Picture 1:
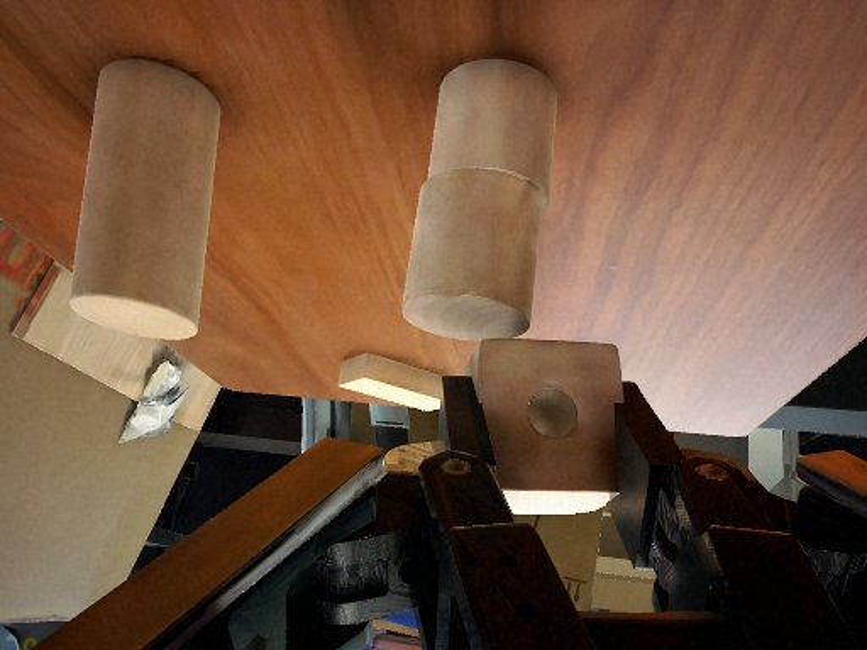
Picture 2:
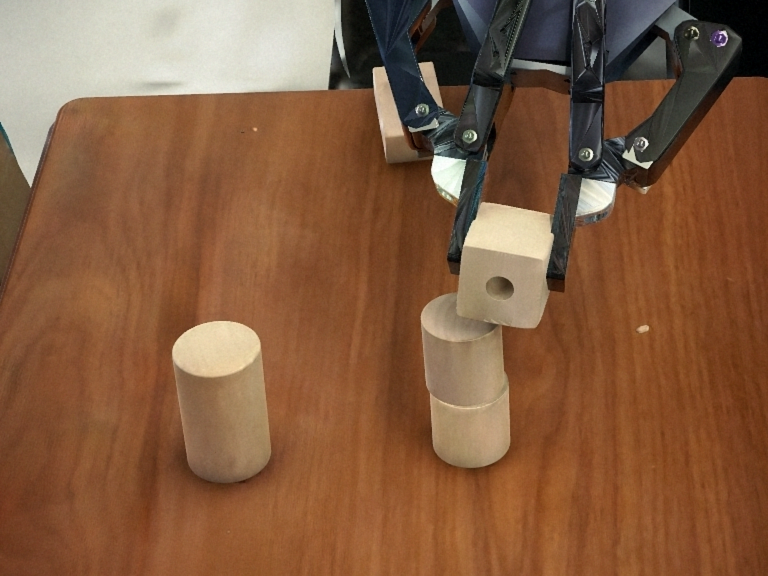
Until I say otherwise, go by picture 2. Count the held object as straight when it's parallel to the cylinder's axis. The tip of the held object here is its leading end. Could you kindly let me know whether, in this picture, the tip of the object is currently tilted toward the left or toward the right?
The tip is tilted toward the left.
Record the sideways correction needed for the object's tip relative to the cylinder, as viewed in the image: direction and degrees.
Right, 6°
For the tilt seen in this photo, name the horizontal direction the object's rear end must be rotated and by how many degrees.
Left, 6°
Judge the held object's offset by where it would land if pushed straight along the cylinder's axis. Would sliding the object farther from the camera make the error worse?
No
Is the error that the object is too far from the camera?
No
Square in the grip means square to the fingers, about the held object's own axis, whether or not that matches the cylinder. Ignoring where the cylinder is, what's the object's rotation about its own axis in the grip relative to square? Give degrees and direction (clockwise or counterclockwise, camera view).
3° clockwise
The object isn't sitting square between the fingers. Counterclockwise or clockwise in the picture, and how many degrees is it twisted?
Clockwise, 3°
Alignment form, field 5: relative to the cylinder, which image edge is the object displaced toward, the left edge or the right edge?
Right edge
